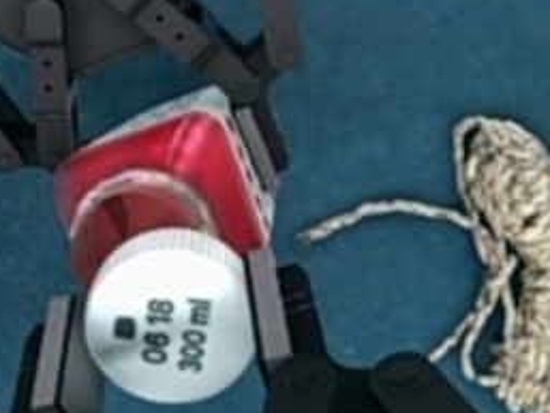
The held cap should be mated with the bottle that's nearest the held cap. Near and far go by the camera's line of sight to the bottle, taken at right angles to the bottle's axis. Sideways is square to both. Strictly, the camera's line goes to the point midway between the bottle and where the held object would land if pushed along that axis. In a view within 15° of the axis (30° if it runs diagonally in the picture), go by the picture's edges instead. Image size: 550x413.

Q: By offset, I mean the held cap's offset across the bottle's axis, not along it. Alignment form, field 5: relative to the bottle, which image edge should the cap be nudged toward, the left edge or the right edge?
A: Left edge
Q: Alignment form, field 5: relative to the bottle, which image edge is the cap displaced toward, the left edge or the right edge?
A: Right edge
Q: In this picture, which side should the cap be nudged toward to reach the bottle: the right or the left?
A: It should be nudged toward the left.
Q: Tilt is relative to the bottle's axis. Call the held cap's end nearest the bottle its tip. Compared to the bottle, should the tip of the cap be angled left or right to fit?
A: Right.
